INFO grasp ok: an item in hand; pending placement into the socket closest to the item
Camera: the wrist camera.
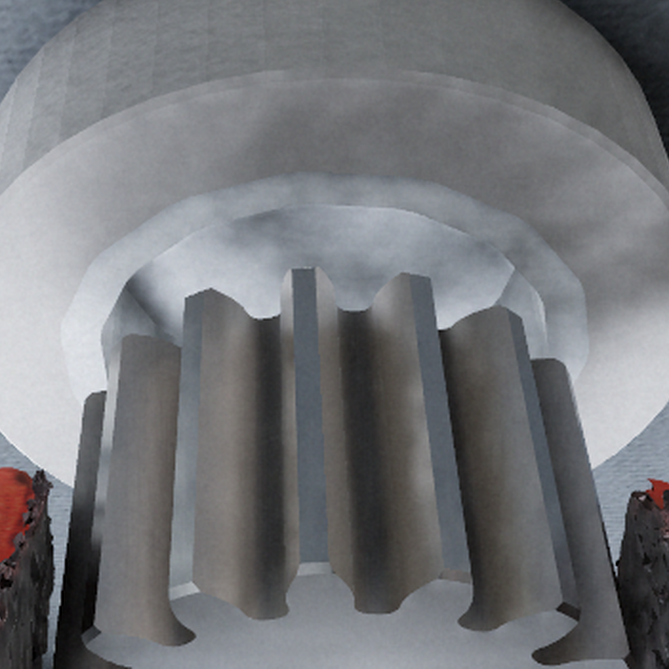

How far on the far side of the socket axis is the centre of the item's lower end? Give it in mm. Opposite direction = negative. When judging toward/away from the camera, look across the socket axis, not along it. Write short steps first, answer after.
Leading end at [326, 429], socket at [322, 360]
Gap along the axis ≈ 13.3 mm
Pushed straight in, it lands at [320, 311]
Its miss has a component of 48.6 px towards the camera
Scale that way ≈ 6.49 px/mm
Offset = 48.6 / 6.49 = 7.5 mm
Answer: -7.5
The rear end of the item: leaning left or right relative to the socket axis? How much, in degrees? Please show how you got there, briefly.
Leading end at [326, 429]
20 mm back along its center line: [337, 646]
If it were straight, that would be at [338, 648]
The difference has a component of 0.6 px left
At about 13.2 px/mm, that's 0.6 / 13.2 = 0.0 mm
Its rear end leans asin(0.0 / 20) = 0° that way
Answer: 0 deg
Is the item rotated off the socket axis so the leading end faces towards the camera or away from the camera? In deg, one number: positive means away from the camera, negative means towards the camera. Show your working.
If it were straight, the item would be seen about 55° from end-on
It's seen about 54° from end-on
Its rear end leans 55 - 54 = 1° towards the camera, so its leading end points away from the camera
Answer: 1
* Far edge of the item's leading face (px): [333, 555]
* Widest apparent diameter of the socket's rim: 446 px
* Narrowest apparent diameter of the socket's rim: 276 px
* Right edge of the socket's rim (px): [548, 350]
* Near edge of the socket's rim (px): [314, 203]
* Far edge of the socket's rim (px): [329, 482]
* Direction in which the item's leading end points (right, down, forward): [0.02, -0.70, 0.72]
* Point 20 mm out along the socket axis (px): [332, 541]
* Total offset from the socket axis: 7.5 mm
